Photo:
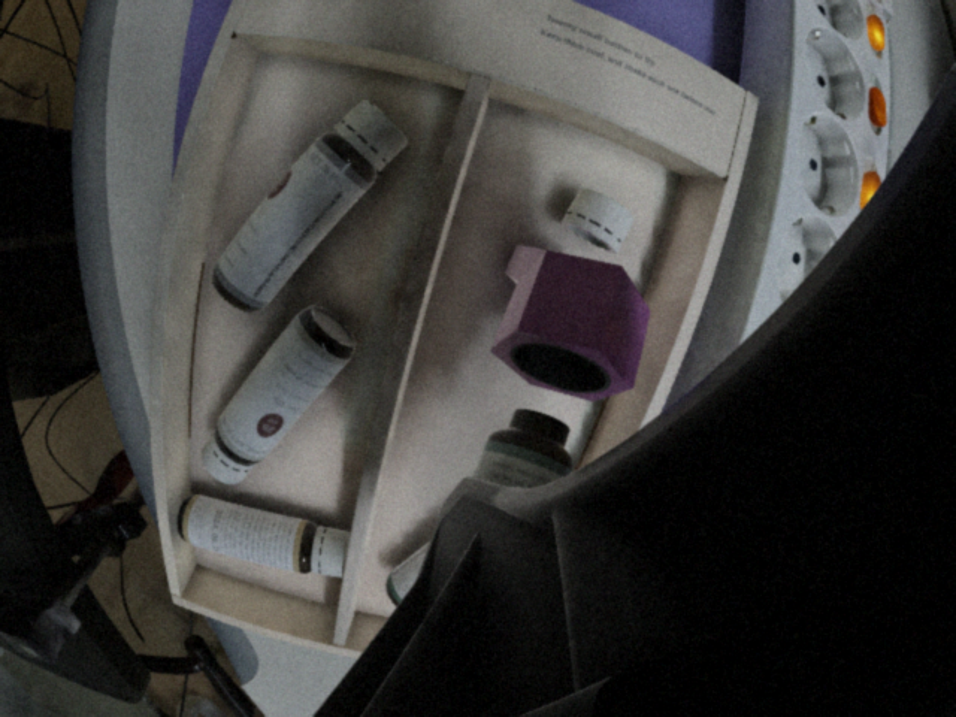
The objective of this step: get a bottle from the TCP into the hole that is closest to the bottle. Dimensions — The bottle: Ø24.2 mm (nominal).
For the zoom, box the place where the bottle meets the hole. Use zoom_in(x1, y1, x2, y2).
zoom_in(400, 290, 650, 540)
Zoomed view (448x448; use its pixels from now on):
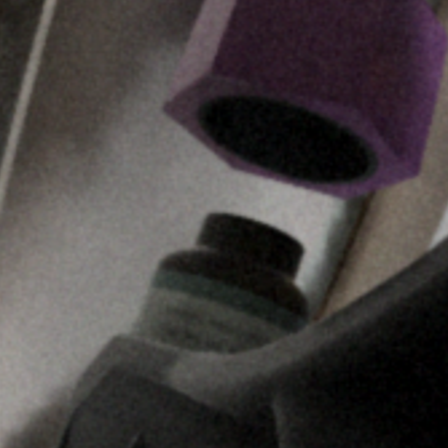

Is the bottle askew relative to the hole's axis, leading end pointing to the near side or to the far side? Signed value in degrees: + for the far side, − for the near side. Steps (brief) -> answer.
Leading end at [254, 235]
10 mm back along its center line: [231, 297]
If it were straight, that would be at [232, 297]
The difference has a component of 0.0 px to the near side
At about 1.22 px/mm, that's 0.0 / 1.22 = 0.0 mm
Its rear end leans asin(0.0 / 10) = 0° that way
So: 0

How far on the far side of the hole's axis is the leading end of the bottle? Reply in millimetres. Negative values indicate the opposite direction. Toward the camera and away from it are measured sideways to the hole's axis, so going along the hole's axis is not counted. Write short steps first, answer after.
Leading end at [254, 235], hole at [286, 143]
Gap along the axis ≈ 13.4 mm
Pushed straight in, it lands at [280, 156]
Its miss has a component of 14.0 px to the far side
Scale that way ≈ 2.44 px/mm
Offset = 14.0 / 2.44 = 5.7 mm
So: 5.7

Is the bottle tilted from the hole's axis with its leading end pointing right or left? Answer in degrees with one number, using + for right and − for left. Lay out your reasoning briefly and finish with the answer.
Leading end at [254, 235]
10 mm back along its center line: [231, 297]
If it were straight, that would be at [232, 297]
The difference has a component of 0.7 px left
At about 6.81 px/mm, that's 0.7 / 6.81 = 0.1 mm
Its rear end leans asin(0.1 / 10) = 1° that way, so its leading end points right
So: 1
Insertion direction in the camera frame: [0.35, -0.87, 0.34]
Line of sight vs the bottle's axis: 75 degrees
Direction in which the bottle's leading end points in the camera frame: [0.36, -0.87, 0.34]
